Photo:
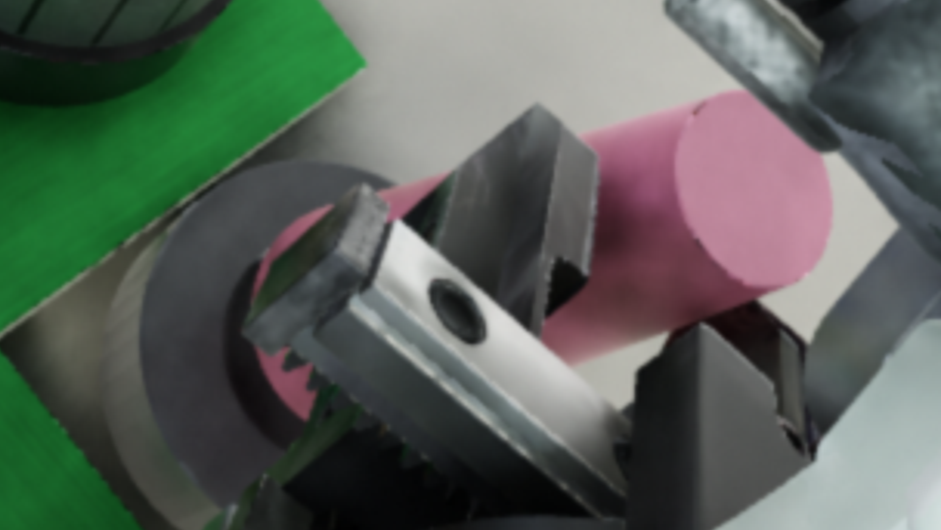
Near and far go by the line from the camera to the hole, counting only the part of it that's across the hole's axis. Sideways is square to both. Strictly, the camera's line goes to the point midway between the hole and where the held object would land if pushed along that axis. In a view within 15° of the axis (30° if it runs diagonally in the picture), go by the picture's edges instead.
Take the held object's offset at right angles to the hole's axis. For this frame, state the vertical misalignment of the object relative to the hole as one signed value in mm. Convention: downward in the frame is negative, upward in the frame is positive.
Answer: +2.2 mm

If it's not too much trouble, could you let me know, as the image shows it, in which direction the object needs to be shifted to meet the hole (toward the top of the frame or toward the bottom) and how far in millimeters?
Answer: Toward the bottom of the frame, 2.2 mm

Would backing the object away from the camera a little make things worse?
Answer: No

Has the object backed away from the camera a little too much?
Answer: No

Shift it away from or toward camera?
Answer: Away

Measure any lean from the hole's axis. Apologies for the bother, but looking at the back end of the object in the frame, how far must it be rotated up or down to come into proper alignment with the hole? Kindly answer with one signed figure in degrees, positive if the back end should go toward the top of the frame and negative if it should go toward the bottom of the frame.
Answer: +5°
